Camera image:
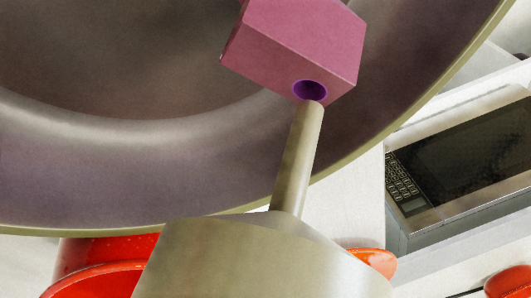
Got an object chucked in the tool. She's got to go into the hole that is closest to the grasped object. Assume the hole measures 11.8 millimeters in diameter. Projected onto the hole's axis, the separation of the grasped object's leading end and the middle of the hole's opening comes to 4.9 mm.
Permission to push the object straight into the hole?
No. Tilt the object's tail end 7° farther from the camera, pivoting on its leading end. Move the object 2 mm left and 4 mm closer to the camera. Then slide it straight in.
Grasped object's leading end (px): [310, 109]
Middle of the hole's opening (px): [309, 91]
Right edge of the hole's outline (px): [325, 94]
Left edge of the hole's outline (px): [293, 87]
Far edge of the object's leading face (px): [308, 117]
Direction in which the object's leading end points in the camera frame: [0.26, -0.81, 0.52]
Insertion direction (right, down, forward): [0.26, -0.87, 0.42]
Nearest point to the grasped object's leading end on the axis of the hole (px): [306, 102]
